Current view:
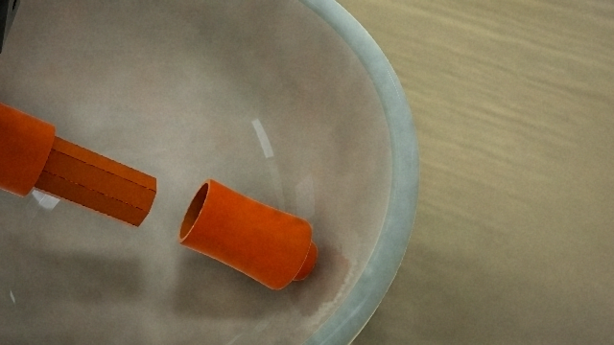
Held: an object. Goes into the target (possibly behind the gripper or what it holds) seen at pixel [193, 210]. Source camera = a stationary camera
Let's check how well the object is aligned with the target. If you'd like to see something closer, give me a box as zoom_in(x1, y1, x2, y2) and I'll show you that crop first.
zoom_in(0, 0, 340, 340)
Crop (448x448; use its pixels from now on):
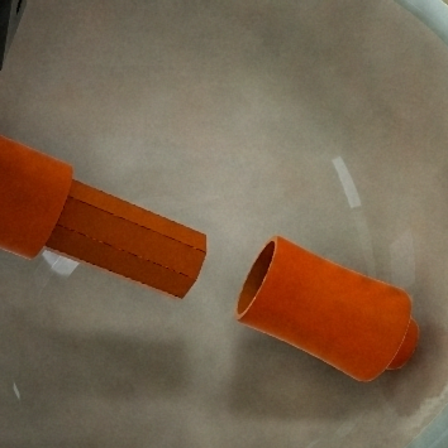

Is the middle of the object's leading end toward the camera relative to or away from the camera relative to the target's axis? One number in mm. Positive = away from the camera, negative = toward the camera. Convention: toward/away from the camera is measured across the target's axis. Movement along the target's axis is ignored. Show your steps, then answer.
Leading end at [189, 266], target at [255, 277]
Gap along the axis ≈ 11.2 mm
Pushed straight in, it lands at [244, 291]
Its miss has a component of 4.2 px away from the camera
Scale that way ≈ 1.04 px/mm
Offset = 4.2 / 1.04 = 4.0 mm
Answer: 4.0

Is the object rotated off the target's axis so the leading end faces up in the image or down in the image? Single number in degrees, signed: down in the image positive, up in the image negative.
-3

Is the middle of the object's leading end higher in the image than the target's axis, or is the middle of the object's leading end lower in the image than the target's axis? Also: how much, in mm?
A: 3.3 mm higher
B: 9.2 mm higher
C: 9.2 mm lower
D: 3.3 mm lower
D

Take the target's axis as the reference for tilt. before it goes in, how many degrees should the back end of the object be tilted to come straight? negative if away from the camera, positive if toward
-11°

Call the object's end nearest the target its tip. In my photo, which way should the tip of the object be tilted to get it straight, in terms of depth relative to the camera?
Toward the camera

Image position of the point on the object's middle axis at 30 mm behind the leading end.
[33, 204]

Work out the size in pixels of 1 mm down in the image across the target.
5.4

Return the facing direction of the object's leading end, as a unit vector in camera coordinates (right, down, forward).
[0.80, 0.37, 0.46]

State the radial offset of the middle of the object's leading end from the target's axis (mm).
5.2 mm
